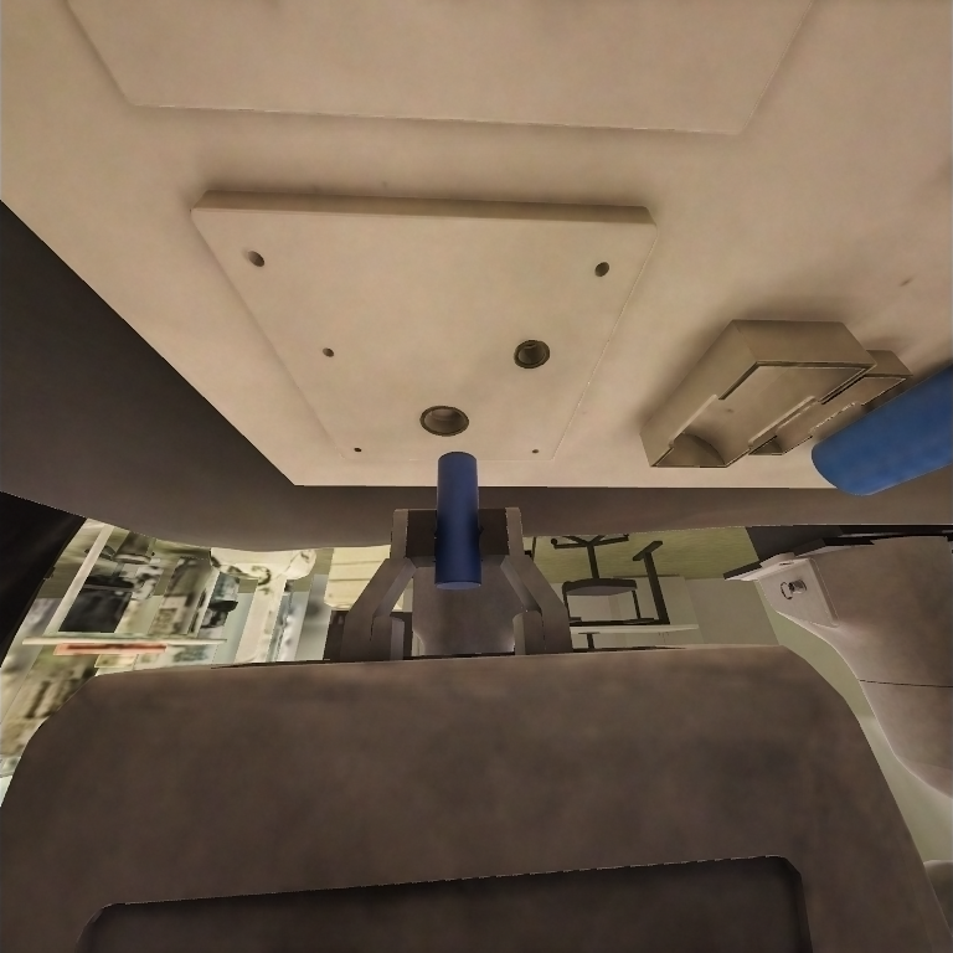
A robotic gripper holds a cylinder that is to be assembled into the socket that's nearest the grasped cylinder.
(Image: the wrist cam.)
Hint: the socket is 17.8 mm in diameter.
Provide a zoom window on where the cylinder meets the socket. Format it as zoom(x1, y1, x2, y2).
zoom(300, 320, 570, 590)
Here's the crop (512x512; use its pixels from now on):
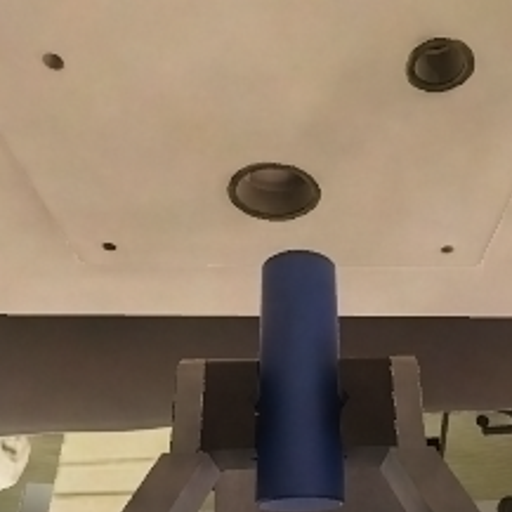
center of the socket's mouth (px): (274, 194)
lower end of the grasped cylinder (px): (298, 268)
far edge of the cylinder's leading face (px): (297, 286)
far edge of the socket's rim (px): (274, 216)
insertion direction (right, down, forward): [-0.01, -0.88, 0.47]
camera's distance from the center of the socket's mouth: 14.5 cm
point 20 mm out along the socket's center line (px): (271, 267)
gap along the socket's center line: 21.0 mm
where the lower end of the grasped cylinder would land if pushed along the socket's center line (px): (300, 190)
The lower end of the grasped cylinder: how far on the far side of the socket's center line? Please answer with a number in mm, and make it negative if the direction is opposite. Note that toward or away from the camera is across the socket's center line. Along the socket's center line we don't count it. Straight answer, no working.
-1.9
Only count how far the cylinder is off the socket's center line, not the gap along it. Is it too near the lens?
Yes
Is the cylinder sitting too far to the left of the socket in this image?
No
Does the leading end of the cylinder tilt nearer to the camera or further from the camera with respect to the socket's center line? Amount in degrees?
0.0°
